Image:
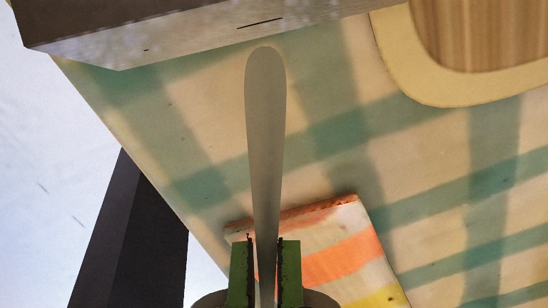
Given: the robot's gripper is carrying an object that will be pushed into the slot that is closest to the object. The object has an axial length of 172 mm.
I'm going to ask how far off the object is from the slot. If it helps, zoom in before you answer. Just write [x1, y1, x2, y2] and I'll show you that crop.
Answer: [130, 0, 380, 250]
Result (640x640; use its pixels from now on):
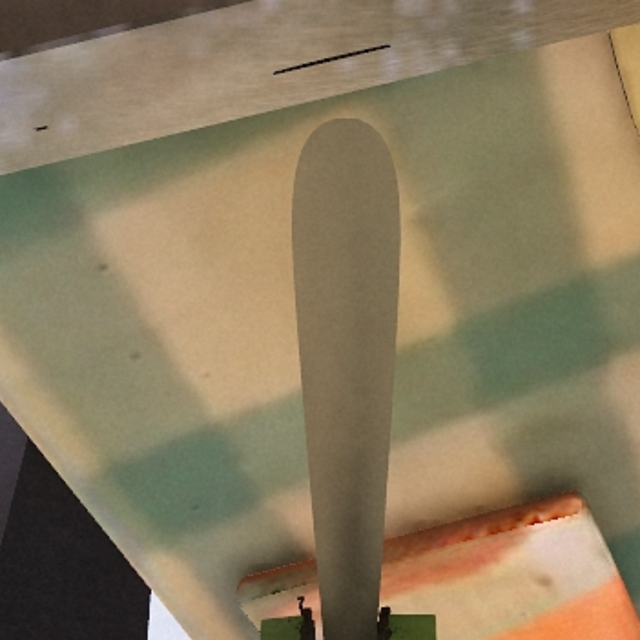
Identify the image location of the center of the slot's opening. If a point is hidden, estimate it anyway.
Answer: x=331, y=59
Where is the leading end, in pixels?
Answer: x=345, y=118
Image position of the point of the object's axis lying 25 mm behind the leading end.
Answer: x=346, y=297
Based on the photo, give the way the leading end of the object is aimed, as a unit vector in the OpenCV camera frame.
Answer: [-0.01, -0.98, -0.21]
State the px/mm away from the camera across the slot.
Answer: 1.6
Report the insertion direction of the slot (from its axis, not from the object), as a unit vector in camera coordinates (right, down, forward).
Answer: [-0.23, -0.97, -0.11]
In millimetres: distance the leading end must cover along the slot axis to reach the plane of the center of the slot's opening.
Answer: 7.7 mm
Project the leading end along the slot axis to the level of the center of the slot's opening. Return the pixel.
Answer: x=332, y=63
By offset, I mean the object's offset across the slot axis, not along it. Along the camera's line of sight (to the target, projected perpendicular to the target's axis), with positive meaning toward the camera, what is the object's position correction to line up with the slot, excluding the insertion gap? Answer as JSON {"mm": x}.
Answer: {"mm": 2.6}
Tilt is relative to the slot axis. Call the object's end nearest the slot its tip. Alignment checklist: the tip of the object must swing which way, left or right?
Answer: left
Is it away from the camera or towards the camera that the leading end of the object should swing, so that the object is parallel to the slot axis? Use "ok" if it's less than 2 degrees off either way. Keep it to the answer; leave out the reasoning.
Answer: Away
